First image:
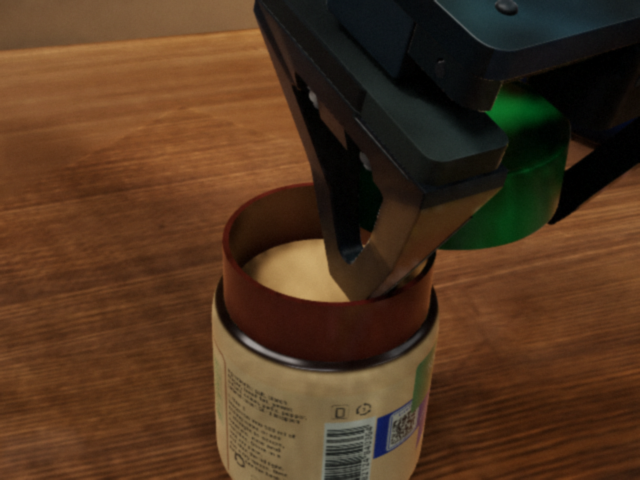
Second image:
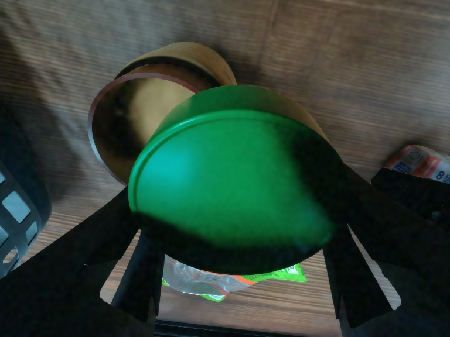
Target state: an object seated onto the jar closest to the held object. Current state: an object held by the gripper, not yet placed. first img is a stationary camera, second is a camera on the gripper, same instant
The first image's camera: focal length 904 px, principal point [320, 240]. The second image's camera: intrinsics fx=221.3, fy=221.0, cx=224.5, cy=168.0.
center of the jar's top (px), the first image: [329, 238]
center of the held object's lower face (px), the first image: [438, 181]
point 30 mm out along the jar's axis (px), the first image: [334, 142]
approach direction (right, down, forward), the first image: [-0.04, 0.82, 0.58]
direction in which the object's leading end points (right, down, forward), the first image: [-0.03, 0.81, 0.58]
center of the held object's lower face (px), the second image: [236, 174]
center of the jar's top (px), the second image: [160, 147]
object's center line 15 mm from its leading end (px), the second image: [236, 201]
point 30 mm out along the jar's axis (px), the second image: [133, 194]
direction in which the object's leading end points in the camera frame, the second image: [0.05, -0.56, 0.83]
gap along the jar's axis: 13 mm
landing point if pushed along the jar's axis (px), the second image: [236, 157]
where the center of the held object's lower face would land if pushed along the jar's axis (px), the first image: [433, 218]
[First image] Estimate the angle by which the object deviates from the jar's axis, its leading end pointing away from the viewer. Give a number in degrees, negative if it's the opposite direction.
+0.3
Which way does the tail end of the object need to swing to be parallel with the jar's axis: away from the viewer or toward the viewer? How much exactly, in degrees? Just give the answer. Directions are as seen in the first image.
away, 0.3 degrees
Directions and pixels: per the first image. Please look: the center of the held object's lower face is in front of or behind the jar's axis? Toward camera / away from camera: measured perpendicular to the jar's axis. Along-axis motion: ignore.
behind
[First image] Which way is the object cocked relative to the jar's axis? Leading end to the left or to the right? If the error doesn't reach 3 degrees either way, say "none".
none
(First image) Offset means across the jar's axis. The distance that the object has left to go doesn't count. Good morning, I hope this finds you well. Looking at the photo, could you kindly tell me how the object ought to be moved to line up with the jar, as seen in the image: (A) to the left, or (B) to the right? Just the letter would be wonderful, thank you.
A
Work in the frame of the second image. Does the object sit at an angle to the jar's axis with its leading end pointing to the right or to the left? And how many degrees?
right, 0.8 degrees
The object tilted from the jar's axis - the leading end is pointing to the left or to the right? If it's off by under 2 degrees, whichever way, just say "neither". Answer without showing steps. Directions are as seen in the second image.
neither
